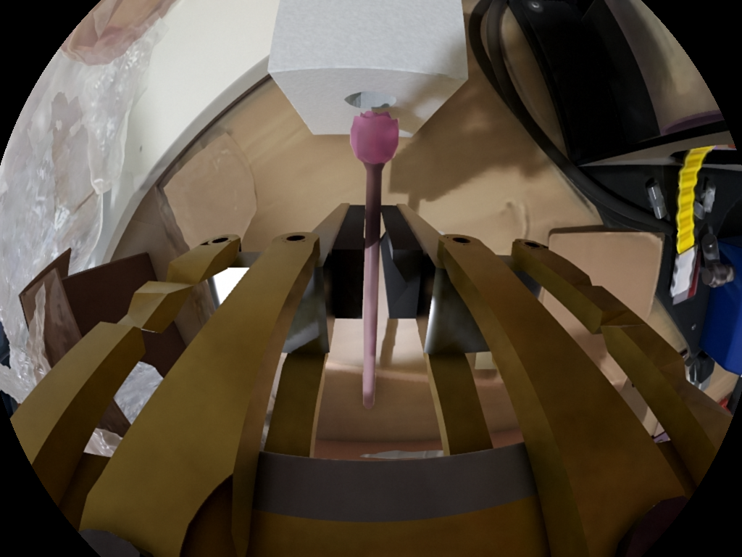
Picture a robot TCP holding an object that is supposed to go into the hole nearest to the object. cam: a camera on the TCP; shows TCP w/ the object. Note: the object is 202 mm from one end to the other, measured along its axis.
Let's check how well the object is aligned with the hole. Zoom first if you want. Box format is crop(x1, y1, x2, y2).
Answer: crop(270, 50, 500, 280)
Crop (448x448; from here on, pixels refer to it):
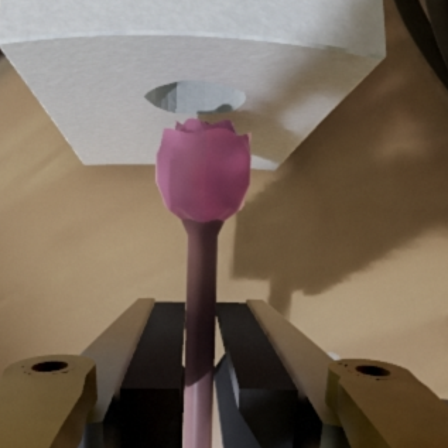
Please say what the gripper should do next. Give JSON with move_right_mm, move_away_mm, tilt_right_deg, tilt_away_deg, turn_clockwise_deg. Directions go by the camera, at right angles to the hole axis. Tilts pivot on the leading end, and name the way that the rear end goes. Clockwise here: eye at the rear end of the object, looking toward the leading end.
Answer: {"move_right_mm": -2.1, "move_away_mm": -1.6, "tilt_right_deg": -1, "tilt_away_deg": -15, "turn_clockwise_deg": 0}
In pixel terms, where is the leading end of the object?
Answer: (205, 120)
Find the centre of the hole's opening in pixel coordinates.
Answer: (195, 99)
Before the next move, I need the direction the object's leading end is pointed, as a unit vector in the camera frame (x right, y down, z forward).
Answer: [0.02, -0.85, -0.52]
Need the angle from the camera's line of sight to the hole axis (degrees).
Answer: 69
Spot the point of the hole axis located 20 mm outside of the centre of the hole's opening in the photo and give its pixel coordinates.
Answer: (193, 186)
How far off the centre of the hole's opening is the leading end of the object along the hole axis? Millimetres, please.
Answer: 4 mm
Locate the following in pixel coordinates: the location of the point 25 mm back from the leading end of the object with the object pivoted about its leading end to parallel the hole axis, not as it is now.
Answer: (201, 231)
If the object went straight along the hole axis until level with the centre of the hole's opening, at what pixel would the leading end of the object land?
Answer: (206, 101)
